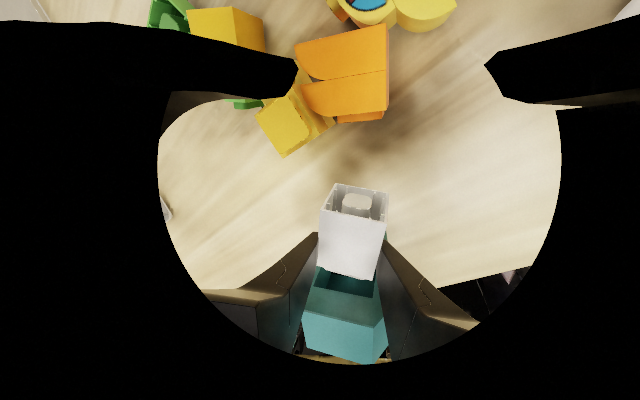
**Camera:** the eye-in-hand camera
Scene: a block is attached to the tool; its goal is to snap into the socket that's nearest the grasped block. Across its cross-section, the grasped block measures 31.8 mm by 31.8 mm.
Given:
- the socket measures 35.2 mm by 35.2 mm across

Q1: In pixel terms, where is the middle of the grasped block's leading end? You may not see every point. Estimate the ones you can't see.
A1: (347, 259)

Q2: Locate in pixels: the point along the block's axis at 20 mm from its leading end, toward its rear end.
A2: (351, 234)

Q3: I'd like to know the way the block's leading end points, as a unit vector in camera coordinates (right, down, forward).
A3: [-0.05, 0.86, 0.51]

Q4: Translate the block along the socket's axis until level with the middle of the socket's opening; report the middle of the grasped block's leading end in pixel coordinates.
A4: (348, 269)

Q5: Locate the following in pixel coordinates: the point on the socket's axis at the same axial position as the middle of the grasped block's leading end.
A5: (347, 259)

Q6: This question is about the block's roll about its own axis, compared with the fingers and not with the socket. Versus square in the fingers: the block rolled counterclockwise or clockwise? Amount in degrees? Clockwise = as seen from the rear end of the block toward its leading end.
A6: 9.9 degrees clockwise

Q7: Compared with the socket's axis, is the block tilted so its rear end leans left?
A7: No

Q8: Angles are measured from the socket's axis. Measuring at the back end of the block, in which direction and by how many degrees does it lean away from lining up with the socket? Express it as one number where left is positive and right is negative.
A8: -8.3°

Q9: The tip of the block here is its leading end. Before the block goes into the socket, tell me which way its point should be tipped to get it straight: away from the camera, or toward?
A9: Toward

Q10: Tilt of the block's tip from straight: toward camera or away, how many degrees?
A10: Away, 2.8°

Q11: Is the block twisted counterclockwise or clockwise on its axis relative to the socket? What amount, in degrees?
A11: 0.7 degrees counterclockwise
